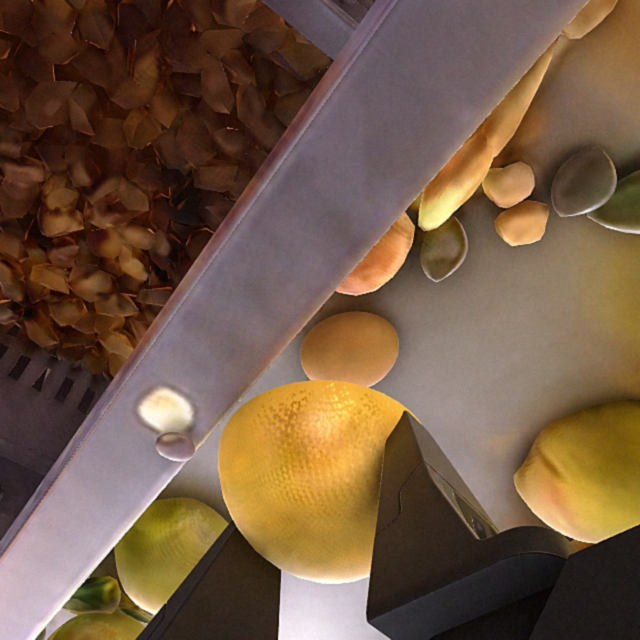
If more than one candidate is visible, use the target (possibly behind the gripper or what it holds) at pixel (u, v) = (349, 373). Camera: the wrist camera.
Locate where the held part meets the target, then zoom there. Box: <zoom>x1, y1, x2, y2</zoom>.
<zoom>200, 330, 510, 640</zoom>
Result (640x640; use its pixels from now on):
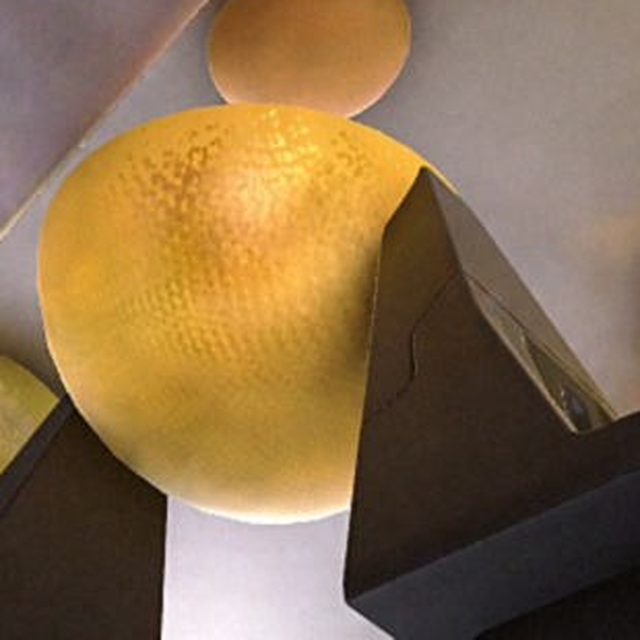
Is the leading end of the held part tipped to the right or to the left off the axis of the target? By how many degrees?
left, 3°
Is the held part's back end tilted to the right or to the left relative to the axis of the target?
right
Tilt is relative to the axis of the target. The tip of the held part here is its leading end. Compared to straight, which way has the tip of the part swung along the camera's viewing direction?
Toward the camera
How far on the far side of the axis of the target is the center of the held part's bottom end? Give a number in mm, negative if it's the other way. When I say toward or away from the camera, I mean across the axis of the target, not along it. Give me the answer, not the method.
3.7
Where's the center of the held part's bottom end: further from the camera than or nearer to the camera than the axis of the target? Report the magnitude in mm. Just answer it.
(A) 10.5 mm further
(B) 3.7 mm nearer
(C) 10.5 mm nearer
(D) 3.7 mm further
D
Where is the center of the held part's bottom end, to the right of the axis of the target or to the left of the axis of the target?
left
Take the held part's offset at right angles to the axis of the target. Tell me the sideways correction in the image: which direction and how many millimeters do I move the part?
Right, 7.5 mm
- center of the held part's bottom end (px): [255, 275]
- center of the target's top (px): [309, 89]
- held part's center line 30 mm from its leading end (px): [264, 482]
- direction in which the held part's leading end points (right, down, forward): [-0.03, -0.60, 0.80]
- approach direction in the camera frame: [0.02, -0.55, 0.84]
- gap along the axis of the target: 34.7 mm
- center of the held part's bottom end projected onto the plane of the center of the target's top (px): [259, 108]
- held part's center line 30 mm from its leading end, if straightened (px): [250, 472]
